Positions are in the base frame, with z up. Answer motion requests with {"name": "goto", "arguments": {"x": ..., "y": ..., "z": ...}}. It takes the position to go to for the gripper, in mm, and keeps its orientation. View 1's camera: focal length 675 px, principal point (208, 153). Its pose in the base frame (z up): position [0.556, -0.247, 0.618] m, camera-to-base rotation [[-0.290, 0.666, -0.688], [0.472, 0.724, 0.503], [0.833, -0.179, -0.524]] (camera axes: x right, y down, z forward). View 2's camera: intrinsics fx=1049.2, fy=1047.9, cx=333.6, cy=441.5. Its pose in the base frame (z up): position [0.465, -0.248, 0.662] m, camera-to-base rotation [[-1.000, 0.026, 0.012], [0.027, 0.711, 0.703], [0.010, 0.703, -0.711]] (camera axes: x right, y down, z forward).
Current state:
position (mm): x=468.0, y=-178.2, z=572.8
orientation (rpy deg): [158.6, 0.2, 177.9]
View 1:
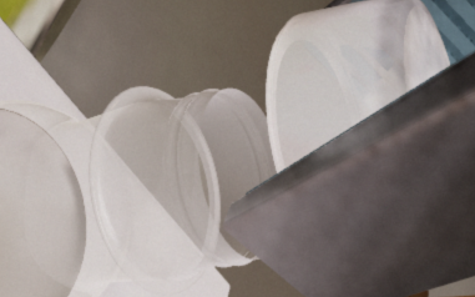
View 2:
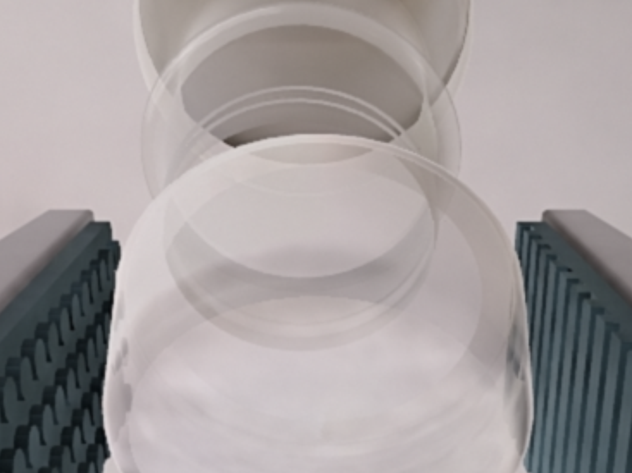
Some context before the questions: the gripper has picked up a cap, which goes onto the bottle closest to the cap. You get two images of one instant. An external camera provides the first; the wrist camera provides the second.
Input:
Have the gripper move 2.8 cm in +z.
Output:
{"name": "goto", "arguments": {"x": 468.0, "y": -178.2, "z": 600.8}}
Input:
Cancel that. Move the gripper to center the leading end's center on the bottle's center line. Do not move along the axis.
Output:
{"name": "goto", "arguments": {"x": 470.6, "y": -175.4, "z": 572.8}}
